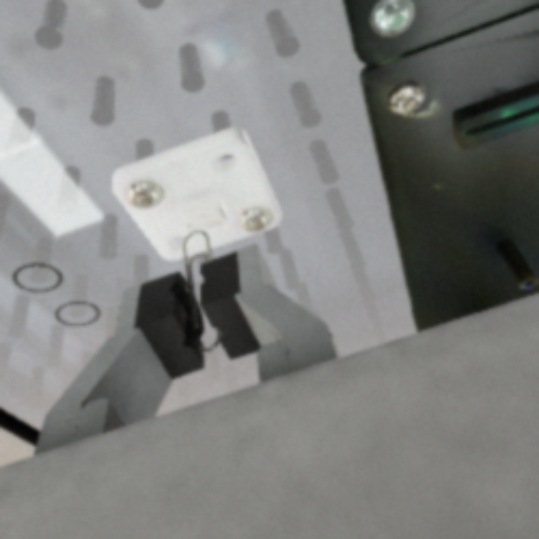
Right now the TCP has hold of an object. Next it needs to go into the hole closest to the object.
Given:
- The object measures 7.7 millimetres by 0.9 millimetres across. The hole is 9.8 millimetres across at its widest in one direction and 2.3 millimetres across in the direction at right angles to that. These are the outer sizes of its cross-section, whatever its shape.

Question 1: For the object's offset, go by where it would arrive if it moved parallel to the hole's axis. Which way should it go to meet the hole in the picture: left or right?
Right
